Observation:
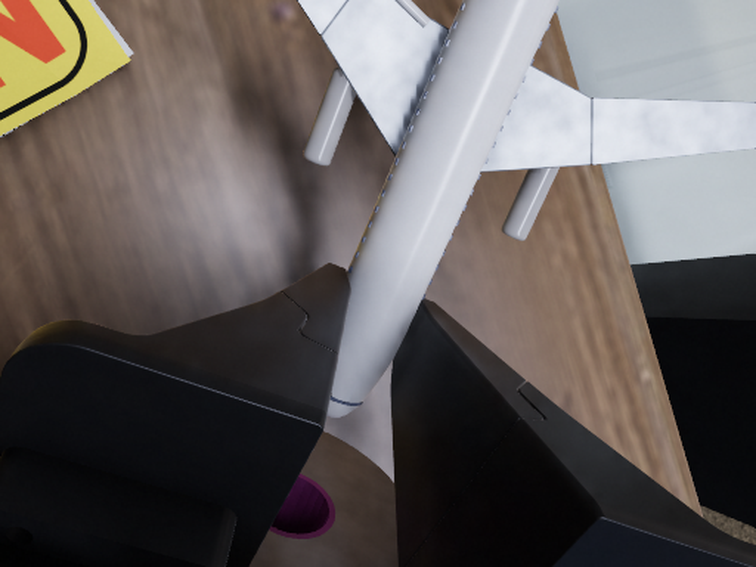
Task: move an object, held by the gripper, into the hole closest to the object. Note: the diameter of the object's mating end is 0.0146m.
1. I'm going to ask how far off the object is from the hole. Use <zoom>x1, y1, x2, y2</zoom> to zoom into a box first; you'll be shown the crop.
<zoom>100, 97, 570, 567</zoom>
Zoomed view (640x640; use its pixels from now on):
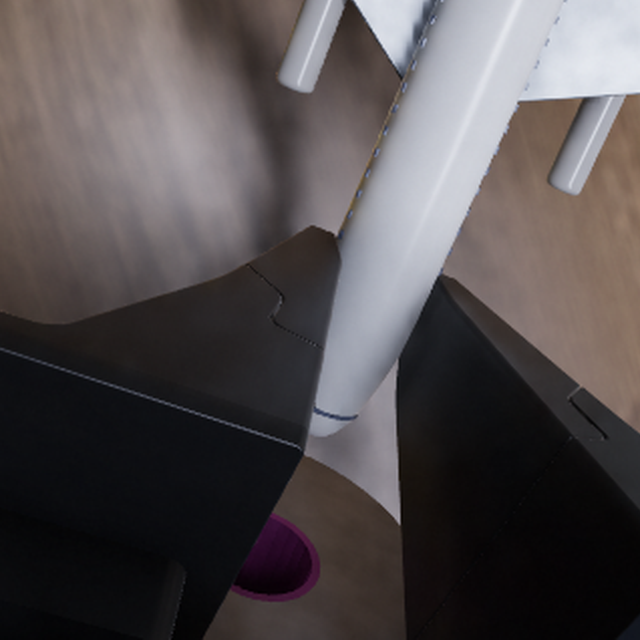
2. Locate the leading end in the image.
[309, 433]
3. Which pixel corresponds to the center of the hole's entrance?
[257, 550]
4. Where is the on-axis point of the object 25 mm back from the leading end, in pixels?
[371, 287]
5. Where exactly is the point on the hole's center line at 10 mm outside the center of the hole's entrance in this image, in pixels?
[278, 499]
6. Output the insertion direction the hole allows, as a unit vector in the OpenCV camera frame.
[-0.36, 0.87, 0.34]
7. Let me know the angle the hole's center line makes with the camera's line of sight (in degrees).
51
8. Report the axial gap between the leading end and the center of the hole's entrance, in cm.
1.87
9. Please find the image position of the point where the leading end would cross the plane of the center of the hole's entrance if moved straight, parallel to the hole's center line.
[269, 528]
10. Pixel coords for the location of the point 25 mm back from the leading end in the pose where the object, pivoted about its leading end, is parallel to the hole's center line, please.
[367, 291]
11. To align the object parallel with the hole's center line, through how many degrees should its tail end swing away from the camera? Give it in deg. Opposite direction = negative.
-6
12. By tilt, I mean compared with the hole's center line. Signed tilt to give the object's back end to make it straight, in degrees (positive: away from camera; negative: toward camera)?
-6°
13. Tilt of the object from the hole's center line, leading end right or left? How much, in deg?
1 degree left
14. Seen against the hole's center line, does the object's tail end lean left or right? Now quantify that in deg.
1 degree right
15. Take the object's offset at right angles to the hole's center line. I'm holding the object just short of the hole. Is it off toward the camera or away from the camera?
It's off away from the camera.
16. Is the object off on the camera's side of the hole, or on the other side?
the other side
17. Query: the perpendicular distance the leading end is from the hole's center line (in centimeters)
0.61
